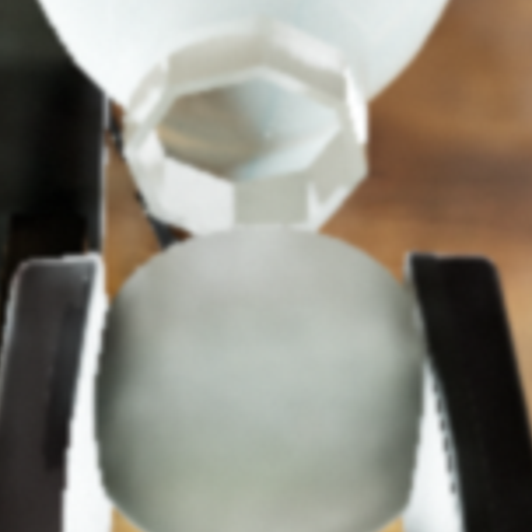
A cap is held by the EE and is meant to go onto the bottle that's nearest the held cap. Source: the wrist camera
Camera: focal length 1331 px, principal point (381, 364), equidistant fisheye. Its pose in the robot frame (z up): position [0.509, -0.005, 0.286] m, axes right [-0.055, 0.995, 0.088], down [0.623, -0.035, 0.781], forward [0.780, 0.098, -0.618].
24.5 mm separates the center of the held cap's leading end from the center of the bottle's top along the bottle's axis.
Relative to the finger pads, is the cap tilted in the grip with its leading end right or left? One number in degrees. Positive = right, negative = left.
0
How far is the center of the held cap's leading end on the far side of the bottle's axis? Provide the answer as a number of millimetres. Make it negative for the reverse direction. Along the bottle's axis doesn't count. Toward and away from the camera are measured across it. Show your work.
Leading end at (261, 364), bottle at (246, 162)
Gap along the axis ≈ 24.5 mm
Pushed straight on, it lands at (254, 174)
Its miss has a component of 12.2 px to the far side
Scale that way ≈ 7.26 px/mm
Offset = 12.2 / 7.26 = 1.7 mm
Answer: +1.7
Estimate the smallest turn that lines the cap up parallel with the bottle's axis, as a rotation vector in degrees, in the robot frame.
[-1, 13, 0]
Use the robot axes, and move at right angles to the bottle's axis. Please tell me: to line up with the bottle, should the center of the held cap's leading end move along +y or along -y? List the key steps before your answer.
Move right ≈ -0.8 mm, along [-0.01, 1.00, 0.00]
Move to the far side ≈ -1.7 mm, along [1.00, 0.01, 0.00]
y: -0.8 × 1.0 + -1.7 × 0.01 = -0.8 mm
Answer: -y
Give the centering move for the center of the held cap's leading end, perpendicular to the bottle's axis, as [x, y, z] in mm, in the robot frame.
[-1.7, -0.8, 0.0]
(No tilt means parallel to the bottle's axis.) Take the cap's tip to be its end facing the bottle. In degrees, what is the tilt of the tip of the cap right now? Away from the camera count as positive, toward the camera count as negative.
+13°
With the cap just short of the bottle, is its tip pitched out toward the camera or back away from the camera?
Back away from the camera
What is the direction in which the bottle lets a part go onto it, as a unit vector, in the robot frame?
[0.00, 0.00, -1.00]
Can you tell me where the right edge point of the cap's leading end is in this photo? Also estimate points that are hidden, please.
(427, 358)
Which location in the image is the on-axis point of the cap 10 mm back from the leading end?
(263, 438)
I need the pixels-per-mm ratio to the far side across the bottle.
7.3
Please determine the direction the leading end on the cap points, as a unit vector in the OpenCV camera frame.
[-0.09, -0.62, 0.78]
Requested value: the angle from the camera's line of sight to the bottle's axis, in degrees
43°
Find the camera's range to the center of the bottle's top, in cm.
13.4 cm
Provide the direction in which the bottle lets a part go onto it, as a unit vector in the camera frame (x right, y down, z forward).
[-0.09, -0.78, 0.62]
